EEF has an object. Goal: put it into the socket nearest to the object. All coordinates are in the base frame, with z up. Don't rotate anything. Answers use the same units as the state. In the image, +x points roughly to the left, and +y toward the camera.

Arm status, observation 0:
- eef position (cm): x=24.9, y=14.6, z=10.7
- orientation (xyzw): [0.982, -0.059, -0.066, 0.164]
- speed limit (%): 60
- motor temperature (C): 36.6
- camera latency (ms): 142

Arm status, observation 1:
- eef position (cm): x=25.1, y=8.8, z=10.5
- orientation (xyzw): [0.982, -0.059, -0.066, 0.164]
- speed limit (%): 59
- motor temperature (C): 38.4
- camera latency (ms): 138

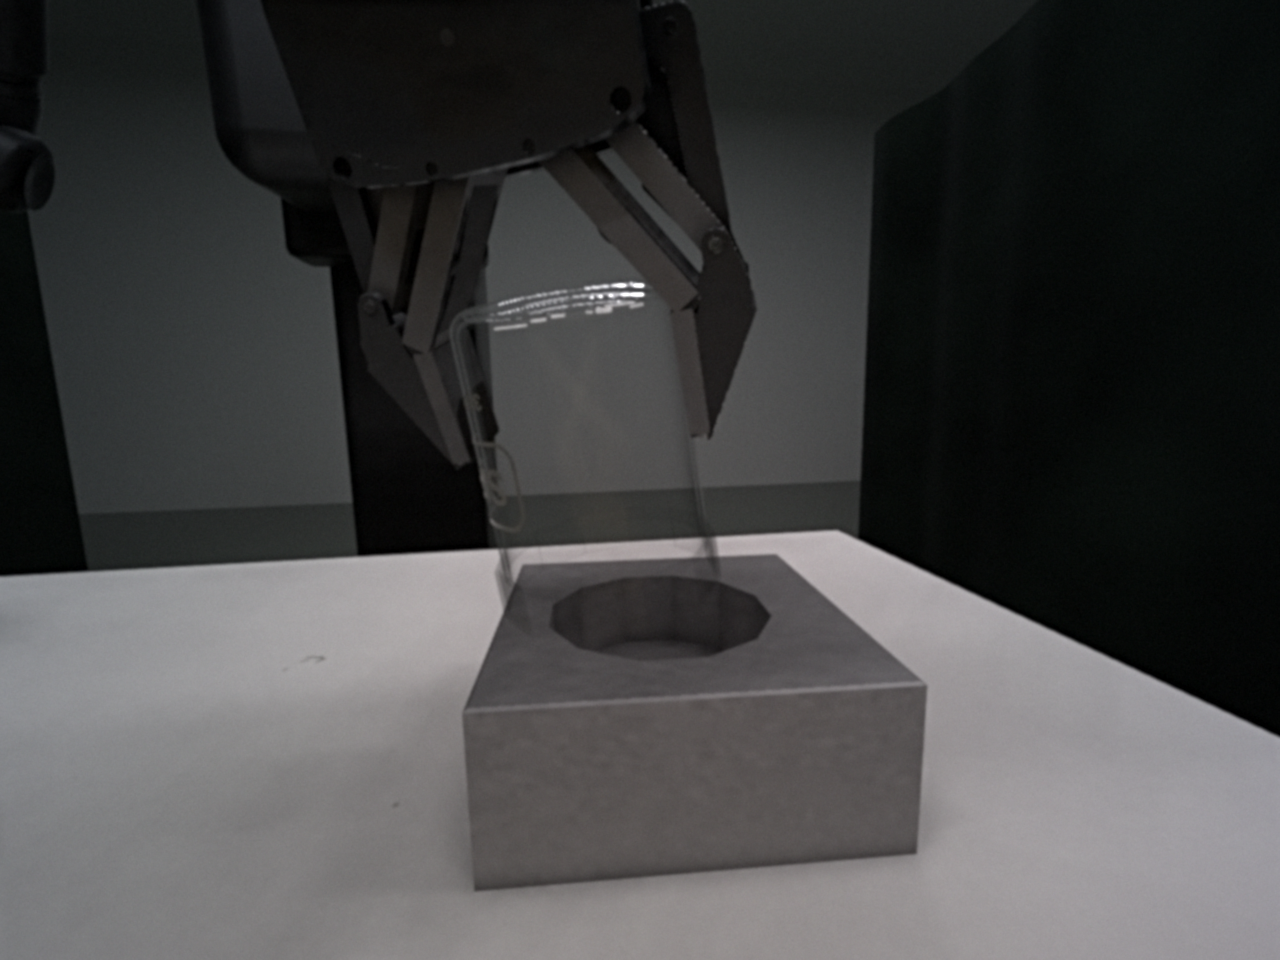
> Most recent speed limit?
59%

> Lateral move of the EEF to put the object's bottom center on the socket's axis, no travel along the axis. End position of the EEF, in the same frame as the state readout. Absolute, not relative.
x=23.5, y=9.0, z=10.5
